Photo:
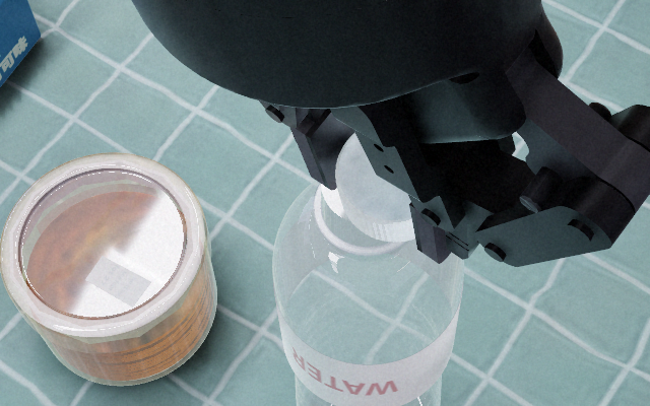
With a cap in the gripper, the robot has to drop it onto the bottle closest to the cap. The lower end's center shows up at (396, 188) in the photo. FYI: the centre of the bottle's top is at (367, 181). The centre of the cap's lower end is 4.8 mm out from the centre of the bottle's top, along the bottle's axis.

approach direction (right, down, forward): [0.03, 0.48, 0.88]
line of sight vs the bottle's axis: 29°
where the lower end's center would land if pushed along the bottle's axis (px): (396, 197)
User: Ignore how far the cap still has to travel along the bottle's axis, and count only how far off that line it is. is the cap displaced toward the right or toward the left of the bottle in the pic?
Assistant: toward the right
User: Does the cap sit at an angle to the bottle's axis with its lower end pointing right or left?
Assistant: right
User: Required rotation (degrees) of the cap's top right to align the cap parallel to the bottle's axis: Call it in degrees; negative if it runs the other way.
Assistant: 6
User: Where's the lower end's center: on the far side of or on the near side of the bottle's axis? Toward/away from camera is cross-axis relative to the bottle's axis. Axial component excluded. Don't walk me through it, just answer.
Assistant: near side
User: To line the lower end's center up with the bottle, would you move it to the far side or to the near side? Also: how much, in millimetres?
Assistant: 4.6 mm to the far side
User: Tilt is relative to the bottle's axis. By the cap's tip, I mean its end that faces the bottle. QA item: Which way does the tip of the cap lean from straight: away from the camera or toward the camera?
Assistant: The tip leans 8° away from the camera.
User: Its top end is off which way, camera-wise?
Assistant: Toward the camera.
